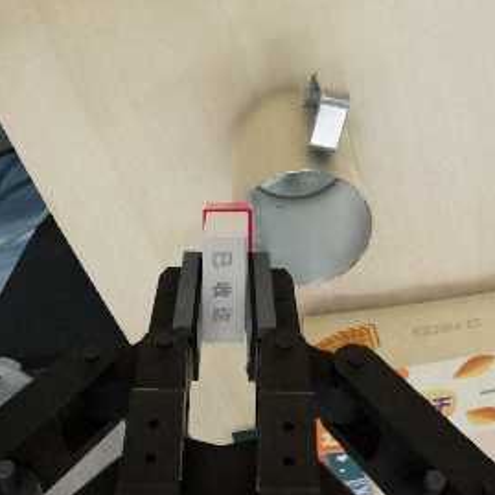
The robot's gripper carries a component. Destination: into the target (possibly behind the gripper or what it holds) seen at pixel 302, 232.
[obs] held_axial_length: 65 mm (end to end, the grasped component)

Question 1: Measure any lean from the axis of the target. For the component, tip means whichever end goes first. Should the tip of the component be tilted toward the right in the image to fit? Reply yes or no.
yes
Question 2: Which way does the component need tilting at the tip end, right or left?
Right
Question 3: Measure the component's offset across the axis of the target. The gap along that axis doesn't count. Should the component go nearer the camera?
No
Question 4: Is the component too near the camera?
Yes
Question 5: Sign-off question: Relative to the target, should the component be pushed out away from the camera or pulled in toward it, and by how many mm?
Out away from the camera, 7.4 mm
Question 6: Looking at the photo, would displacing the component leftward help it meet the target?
No
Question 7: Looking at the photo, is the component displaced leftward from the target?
Yes
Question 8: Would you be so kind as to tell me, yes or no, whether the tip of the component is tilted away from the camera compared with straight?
Yes
